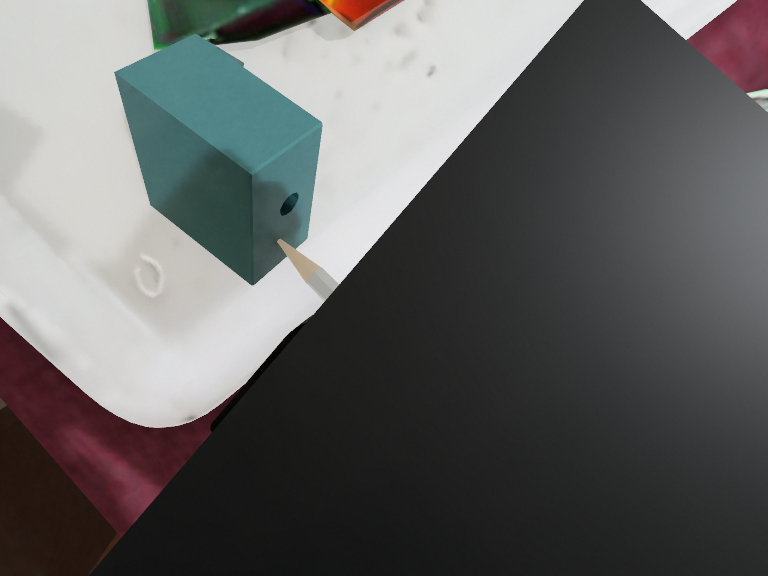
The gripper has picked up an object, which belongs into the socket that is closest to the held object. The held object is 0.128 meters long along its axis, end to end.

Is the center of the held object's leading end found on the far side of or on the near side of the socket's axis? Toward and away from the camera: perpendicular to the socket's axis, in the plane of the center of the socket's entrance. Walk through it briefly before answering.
Leading end at (278, 240), socket at (289, 204)
Gap along the axis ≈ 0.2 mm
Pushed straight in, it lands at (278, 240)
Its miss has a component of 12.9 px to the far side
Scale that way ≈ 1.53 px/mm
Offset = 12.9 / 1.53 = 8.4 mm
=> Far side
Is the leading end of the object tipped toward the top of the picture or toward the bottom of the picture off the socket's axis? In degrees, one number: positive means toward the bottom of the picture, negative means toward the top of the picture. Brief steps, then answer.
Leading end at (278, 240)
10 mm back along its center line: (304, 265)
If it were straight, that would be at (307, 262)
The difference has a component of 4.6 px toward the bottom of the picture
At about 3.78 px/mm, that's 4.6 / 3.78 = 1.2 mm
Its rear end leans asin(1.2 / 10) = 7° that way, so its leading end points toward the top of the picture
=> -7
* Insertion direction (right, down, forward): [-0.79, -0.59, 0.17]
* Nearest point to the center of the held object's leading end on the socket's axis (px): (289, 204)
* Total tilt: 7°
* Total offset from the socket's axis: 12.4 mm
